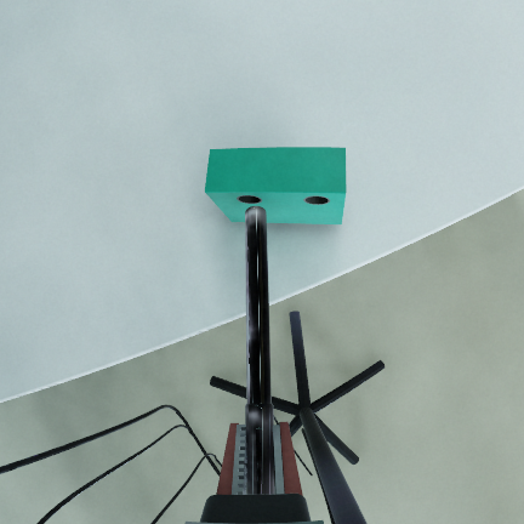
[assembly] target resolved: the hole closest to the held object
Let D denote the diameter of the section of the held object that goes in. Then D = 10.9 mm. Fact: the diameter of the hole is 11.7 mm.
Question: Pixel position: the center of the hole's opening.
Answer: (249, 199)
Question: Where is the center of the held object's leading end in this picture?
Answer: (255, 209)
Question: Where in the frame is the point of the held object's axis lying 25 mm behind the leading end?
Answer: (256, 254)
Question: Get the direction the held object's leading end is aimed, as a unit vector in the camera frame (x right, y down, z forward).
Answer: [-0.01, -0.94, 0.35]
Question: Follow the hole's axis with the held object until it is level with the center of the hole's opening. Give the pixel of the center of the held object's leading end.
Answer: (256, 197)
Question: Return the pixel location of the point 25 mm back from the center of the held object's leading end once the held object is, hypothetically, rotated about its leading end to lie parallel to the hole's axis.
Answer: (251, 256)
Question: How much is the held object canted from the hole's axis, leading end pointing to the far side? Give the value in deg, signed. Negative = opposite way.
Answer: 9
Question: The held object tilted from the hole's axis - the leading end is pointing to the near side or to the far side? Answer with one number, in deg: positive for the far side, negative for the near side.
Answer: 9
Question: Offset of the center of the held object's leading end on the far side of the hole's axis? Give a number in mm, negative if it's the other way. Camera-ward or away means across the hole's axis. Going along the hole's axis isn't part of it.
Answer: -3.6
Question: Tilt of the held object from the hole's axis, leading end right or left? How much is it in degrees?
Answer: 5° left
